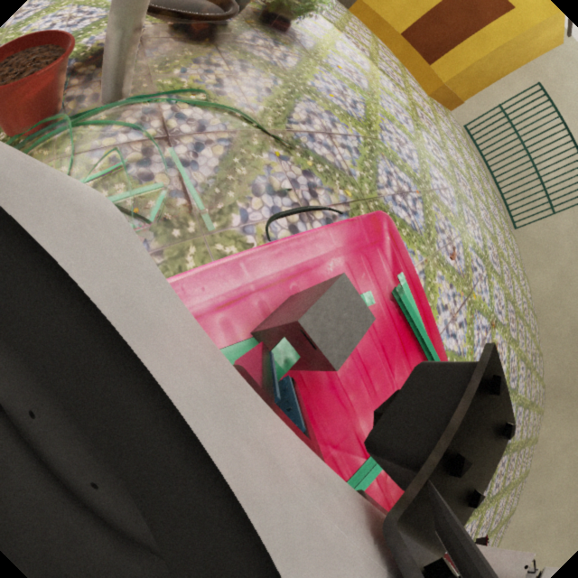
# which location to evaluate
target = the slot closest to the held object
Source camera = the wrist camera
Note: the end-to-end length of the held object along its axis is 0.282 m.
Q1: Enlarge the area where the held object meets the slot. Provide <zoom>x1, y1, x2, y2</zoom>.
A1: <zoom>260, 300, 360, 400</zoom>
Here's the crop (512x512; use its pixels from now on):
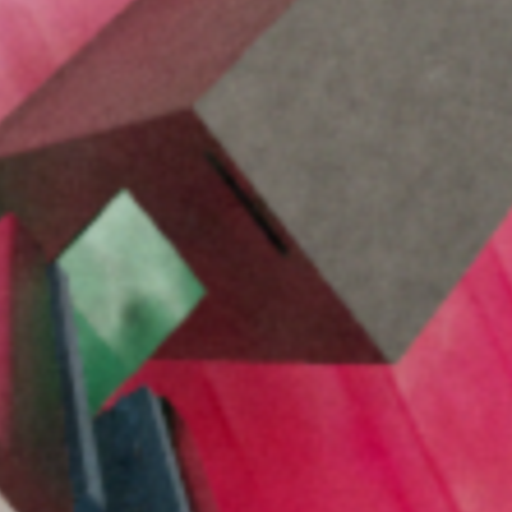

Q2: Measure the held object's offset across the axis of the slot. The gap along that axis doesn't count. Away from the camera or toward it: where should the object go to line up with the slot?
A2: Toward it

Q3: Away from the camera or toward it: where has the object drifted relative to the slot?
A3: Away from it

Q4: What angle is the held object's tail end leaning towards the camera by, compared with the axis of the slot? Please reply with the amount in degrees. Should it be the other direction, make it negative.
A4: 4

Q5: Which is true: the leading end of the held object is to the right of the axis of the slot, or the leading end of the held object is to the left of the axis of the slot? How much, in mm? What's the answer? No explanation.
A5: 4.0 mm left

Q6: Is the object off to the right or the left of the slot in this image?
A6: The left
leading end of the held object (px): [164, 241]
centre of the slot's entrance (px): [247, 203]
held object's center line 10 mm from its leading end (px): [110, 301]
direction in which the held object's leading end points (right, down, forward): [0.59, -0.54, 0.60]
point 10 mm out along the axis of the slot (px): [193, 262]
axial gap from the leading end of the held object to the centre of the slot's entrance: 9.4 mm
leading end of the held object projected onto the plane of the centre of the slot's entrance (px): [214, 188]
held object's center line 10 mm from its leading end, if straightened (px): [107, 301]
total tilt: 4°
